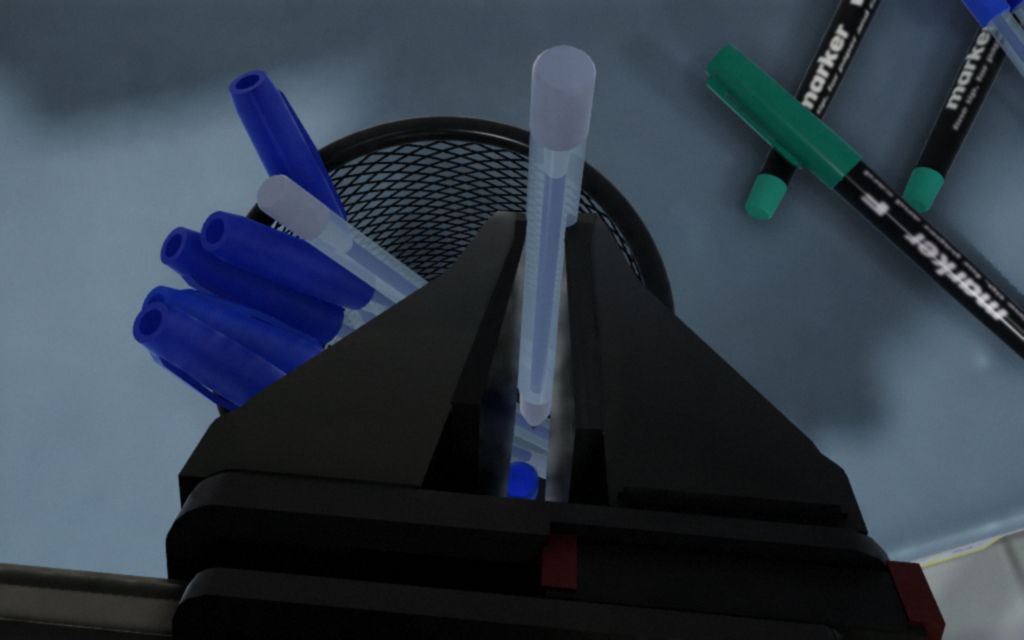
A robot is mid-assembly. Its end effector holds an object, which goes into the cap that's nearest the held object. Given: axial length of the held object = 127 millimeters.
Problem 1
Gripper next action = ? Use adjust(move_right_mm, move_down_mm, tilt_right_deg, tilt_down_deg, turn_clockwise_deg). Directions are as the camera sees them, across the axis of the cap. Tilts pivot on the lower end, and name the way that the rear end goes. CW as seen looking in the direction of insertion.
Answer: adjust(-2.4, 7.2, 1, 5, 0)
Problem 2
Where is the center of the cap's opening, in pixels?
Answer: (519, 480)
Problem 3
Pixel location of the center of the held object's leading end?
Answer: (533, 428)
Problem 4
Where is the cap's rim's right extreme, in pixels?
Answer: (535, 480)
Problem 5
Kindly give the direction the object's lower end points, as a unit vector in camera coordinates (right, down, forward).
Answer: [-0.01, 0.42, 0.91]
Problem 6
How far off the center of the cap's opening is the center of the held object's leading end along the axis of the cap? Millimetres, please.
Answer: Unclear when looking along the axis: probably 3 to 31 mm. A side view would settle it.
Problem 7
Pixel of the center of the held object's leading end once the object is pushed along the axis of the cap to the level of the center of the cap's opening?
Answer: (529, 450)
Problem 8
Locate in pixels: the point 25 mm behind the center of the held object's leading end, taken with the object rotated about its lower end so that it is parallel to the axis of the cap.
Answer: (539, 397)
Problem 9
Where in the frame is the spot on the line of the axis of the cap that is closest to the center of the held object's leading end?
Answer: (522, 460)
